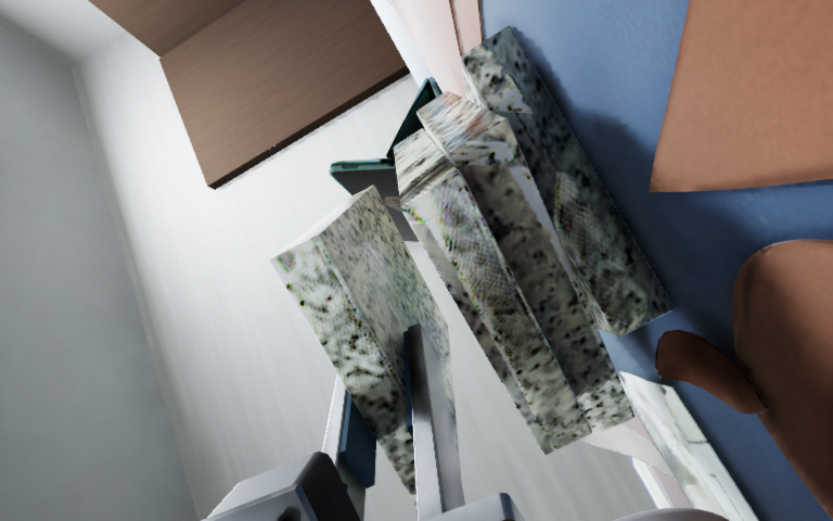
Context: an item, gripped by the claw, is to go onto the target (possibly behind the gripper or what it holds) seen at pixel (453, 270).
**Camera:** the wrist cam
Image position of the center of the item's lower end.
(407, 300)
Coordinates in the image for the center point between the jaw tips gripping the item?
(389, 356)
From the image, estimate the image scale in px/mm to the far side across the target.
0.1
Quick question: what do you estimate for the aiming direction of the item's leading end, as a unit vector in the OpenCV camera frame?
[0.89, -0.42, -0.17]
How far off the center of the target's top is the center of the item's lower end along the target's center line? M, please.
0.0287 m
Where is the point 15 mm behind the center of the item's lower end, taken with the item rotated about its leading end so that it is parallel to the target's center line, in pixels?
(382, 313)
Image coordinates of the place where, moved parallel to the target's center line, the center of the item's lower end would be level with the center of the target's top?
(456, 274)
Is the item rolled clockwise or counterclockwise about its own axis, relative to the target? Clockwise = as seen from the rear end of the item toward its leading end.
counterclockwise
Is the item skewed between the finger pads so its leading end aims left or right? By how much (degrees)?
90° right
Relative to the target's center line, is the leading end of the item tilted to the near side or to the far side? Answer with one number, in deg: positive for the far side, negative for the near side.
-2
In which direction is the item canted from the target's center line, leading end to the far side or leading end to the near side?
near side
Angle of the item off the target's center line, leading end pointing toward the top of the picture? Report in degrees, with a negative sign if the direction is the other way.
-3
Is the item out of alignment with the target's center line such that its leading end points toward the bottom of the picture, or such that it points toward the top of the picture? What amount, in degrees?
3° down
